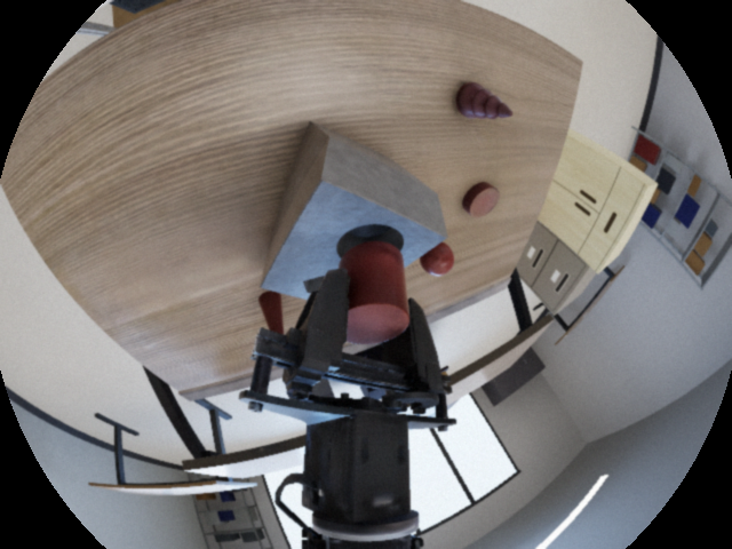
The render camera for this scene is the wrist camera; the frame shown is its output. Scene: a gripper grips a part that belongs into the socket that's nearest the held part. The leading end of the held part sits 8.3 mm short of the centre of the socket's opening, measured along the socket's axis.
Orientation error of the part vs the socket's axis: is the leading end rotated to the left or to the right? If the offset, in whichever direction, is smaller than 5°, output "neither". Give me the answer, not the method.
neither
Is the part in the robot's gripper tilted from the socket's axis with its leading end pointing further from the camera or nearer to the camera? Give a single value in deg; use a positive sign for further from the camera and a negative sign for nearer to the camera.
11
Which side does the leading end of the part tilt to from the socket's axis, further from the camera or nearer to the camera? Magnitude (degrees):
11° further
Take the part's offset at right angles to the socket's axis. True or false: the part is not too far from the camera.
False
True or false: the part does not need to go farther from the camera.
True
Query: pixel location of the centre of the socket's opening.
(369, 247)
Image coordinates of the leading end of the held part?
(370, 266)
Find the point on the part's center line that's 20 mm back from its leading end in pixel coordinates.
(370, 293)
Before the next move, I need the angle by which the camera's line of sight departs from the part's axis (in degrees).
47
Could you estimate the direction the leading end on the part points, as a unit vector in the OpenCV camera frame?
[-0.01, -0.75, 0.66]
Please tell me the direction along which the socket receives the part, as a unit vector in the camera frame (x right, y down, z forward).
[0.00, -0.87, 0.49]
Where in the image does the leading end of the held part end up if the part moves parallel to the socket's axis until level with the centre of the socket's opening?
(370, 254)
